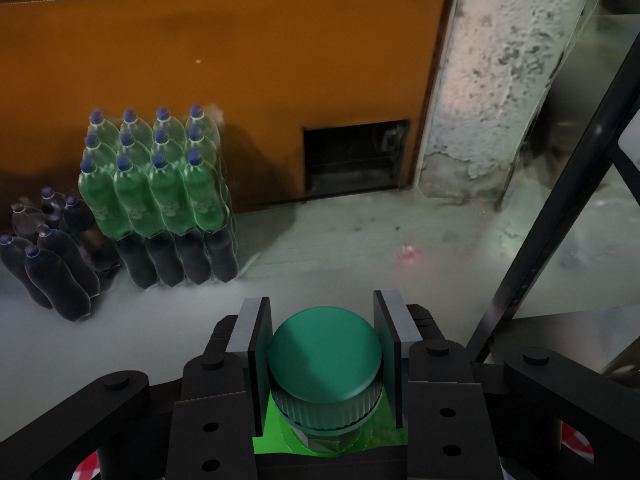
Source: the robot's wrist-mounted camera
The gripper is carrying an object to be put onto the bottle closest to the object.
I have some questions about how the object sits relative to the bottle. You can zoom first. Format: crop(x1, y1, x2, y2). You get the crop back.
crop(180, 240, 420, 480)
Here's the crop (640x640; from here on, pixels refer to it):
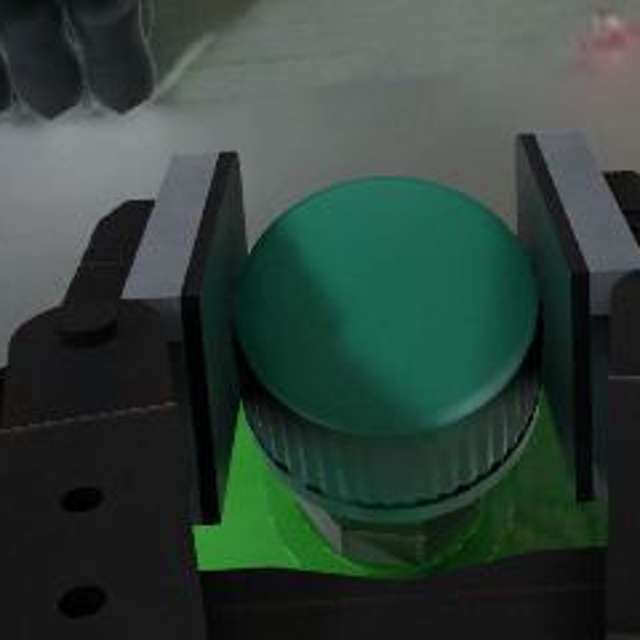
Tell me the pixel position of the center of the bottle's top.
(391, 431)
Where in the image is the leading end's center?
(390, 380)
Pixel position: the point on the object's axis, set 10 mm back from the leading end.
(387, 328)
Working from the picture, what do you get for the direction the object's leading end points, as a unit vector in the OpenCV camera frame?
[0.04, 0.71, 0.70]
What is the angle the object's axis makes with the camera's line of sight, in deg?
30
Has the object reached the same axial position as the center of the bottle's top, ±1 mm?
no
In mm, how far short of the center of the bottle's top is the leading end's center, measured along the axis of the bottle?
26.2 mm
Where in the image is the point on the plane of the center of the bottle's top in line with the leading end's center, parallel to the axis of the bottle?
(389, 461)
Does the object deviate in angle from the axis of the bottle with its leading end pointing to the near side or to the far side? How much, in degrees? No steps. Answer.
9 deg to the near side
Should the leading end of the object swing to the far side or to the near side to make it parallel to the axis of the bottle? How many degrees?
9 deg to the far side
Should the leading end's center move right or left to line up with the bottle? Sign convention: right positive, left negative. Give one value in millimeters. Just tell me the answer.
+0.2
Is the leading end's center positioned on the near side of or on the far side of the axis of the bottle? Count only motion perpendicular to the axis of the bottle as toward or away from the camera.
near side
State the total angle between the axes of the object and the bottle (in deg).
9
